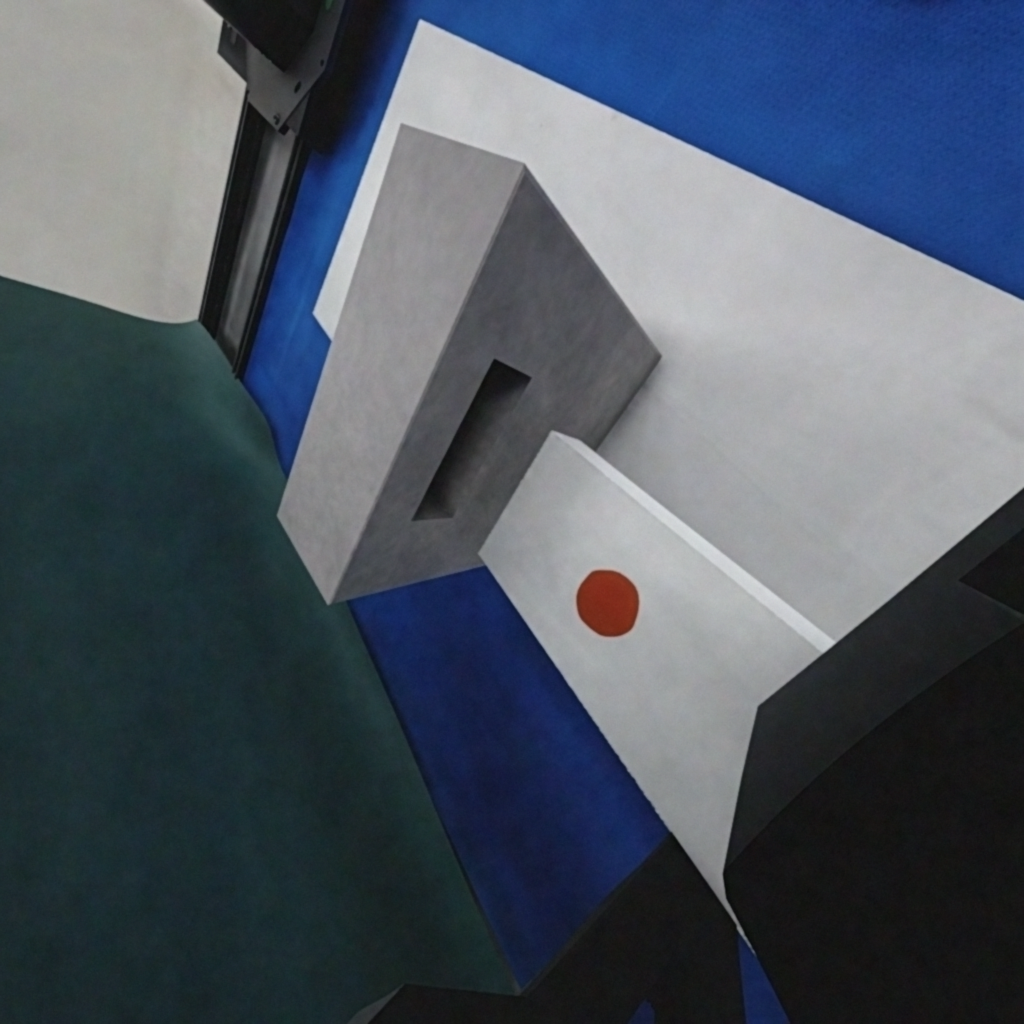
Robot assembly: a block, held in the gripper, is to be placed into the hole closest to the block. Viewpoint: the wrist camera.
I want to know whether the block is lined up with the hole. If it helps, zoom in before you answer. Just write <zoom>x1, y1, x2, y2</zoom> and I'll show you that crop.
<zoom>300, 200, 870, 770</zoom>
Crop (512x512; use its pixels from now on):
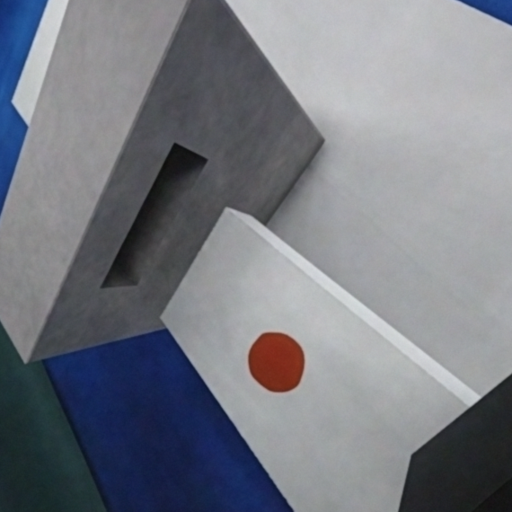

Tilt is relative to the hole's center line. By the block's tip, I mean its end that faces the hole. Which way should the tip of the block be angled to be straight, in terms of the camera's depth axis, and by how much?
Toward the camera, 10°

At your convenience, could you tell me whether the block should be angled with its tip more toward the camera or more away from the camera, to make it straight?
Toward

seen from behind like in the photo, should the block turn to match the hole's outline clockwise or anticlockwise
clockwise

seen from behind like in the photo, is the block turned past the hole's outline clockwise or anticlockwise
anticlockwise

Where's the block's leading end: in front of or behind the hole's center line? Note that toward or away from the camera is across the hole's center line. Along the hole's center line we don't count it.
behind

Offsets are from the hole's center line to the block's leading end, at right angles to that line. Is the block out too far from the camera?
Yes
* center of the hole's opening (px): (152, 225)
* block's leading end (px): (203, 268)
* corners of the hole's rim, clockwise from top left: (174, 142), (208, 159), (136, 285), (99, 288)
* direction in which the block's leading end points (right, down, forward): [-0.53, -0.62, 0.57]
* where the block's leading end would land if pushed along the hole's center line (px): (181, 247)
